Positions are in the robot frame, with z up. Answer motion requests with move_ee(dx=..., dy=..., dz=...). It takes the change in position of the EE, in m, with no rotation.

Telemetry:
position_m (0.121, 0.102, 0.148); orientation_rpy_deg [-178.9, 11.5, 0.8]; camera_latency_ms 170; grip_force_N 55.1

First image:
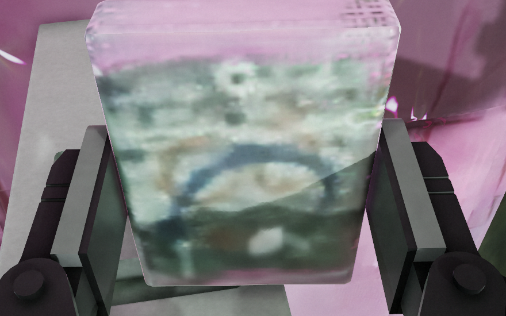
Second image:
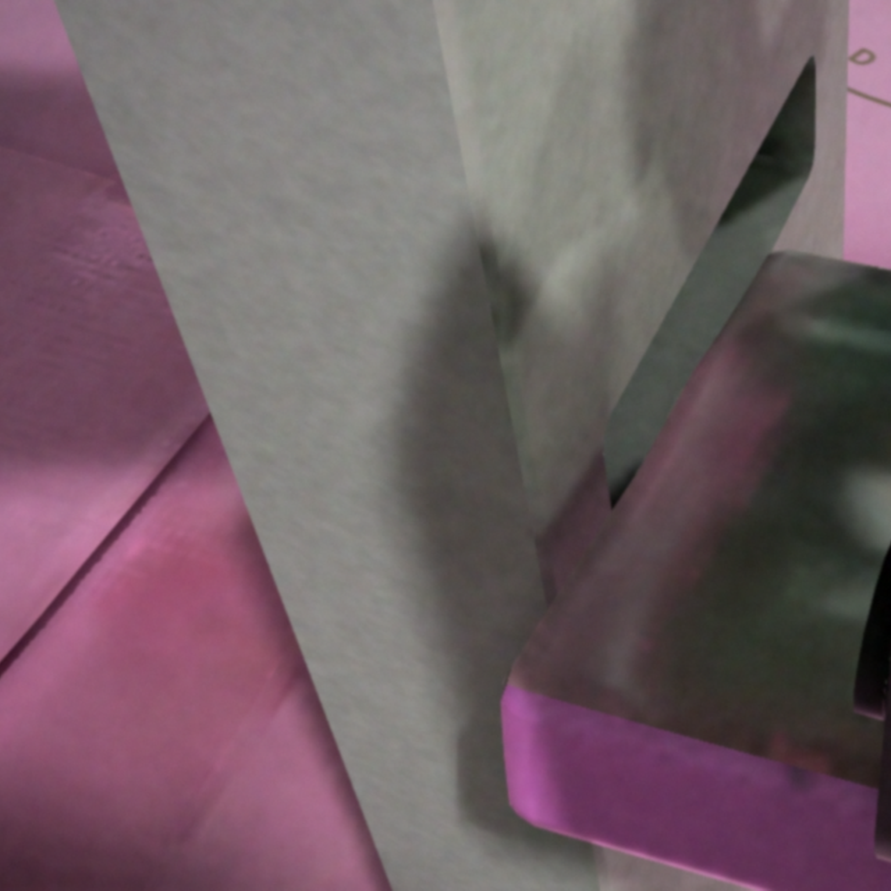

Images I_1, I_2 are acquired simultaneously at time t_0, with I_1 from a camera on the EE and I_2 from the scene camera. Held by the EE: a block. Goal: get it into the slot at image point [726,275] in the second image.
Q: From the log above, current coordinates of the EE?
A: (0.121, 0.102, 0.148)

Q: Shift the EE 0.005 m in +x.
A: move_ee(dx=0.005, dy=0.000, dz=0.000)
